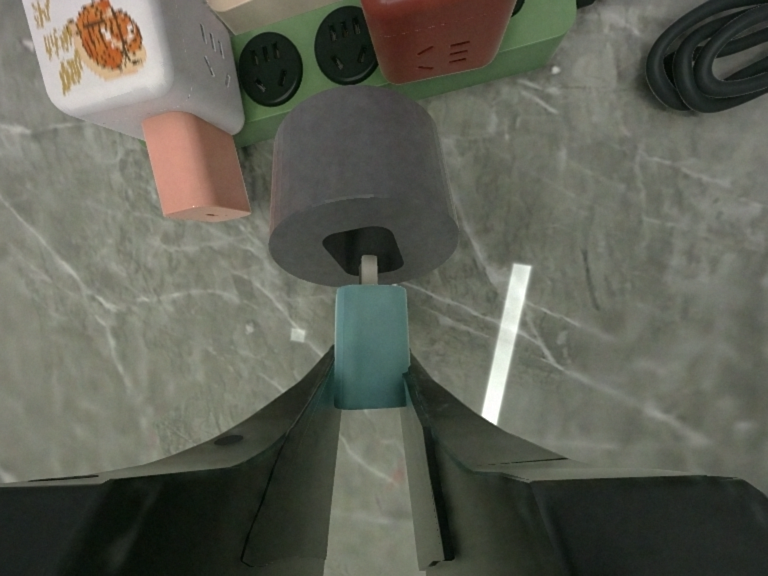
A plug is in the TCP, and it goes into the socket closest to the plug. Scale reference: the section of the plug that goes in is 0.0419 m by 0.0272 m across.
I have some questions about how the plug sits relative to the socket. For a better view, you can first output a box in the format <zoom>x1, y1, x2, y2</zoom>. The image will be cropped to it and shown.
<zoom>190, 150, 480, 440</zoom>
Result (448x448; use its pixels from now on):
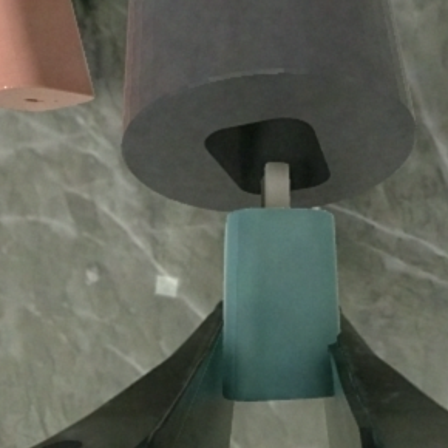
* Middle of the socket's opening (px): x=272, y=162
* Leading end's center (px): x=274, y=170
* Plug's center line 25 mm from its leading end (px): x=275, y=258
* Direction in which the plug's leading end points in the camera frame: [-0.02, -0.97, 0.23]
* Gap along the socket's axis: 2.7 mm
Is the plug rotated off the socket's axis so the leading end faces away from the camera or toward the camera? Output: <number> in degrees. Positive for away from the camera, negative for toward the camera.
-8
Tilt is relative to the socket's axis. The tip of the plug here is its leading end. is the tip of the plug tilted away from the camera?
no
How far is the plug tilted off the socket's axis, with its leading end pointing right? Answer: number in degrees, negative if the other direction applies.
3
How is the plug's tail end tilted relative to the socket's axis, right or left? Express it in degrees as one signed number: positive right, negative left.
-3
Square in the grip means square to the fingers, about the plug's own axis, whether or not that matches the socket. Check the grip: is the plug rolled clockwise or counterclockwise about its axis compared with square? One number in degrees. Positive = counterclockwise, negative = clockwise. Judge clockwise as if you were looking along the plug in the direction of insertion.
-8
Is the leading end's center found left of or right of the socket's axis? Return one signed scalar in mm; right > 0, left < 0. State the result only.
0.2
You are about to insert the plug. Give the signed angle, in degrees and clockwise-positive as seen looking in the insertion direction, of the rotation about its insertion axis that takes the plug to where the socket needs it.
-22°
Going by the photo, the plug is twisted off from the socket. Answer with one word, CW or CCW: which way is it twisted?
CW
